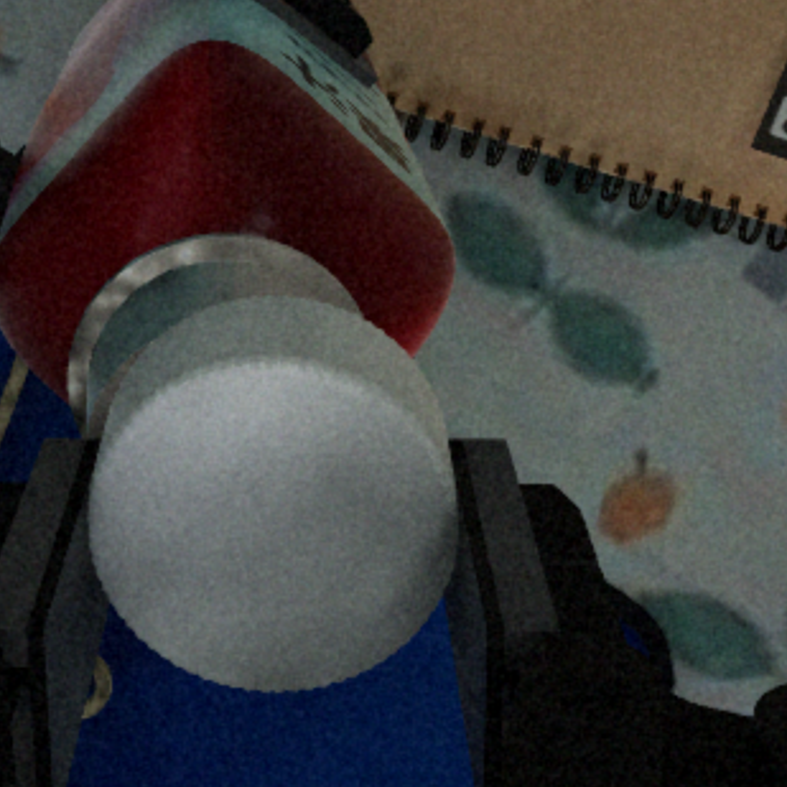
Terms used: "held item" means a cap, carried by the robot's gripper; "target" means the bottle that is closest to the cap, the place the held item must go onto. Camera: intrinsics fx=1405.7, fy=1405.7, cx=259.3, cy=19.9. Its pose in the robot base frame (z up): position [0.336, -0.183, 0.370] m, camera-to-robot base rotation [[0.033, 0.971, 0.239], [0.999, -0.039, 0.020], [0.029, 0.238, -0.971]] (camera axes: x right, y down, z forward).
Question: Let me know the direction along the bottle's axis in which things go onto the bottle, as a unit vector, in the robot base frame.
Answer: [0.00, 0.00, -1.00]
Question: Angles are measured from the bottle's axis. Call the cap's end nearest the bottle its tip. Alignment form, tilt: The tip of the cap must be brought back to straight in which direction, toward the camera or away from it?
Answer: The tip must be brought back 2° toward the camera.
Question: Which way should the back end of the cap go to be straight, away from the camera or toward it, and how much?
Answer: Away from the camera, 2 degrees.
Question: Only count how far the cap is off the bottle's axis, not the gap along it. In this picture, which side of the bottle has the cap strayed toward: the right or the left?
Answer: It has strayed toward the right.
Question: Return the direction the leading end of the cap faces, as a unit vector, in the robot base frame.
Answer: [0.03, 0.06, -1.00]
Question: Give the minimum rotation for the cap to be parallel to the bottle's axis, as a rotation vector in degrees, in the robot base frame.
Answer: [-3, 2, 0]
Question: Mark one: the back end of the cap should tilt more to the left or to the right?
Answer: right
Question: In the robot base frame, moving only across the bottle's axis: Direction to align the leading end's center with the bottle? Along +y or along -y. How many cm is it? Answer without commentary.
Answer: -y, 0.61 cm
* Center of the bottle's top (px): (223, 448)
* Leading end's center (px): (275, 454)
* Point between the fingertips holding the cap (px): (274, 535)
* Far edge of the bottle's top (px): (229, 570)
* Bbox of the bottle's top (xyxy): [85, 322, 359, 568]
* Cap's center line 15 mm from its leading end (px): (272, 525)
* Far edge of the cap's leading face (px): (280, 607)
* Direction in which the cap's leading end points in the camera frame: [0.03, -0.21, 0.98]
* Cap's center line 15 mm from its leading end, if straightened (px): (280, 529)
